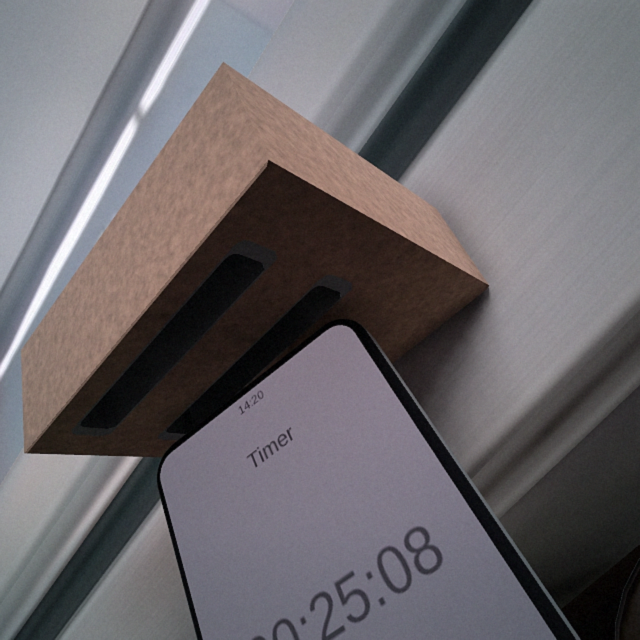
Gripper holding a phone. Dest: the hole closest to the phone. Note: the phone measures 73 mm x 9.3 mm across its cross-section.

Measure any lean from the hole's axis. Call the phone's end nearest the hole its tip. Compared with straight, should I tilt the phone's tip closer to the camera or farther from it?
Closer to the camera.
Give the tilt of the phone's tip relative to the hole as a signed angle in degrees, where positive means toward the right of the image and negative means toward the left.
-5°
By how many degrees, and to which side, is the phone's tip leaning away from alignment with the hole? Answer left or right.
5 degrees, left
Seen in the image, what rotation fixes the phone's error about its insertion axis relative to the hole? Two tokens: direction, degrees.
anticlockwise 17
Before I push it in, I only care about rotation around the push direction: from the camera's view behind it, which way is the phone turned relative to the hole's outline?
Clockwise
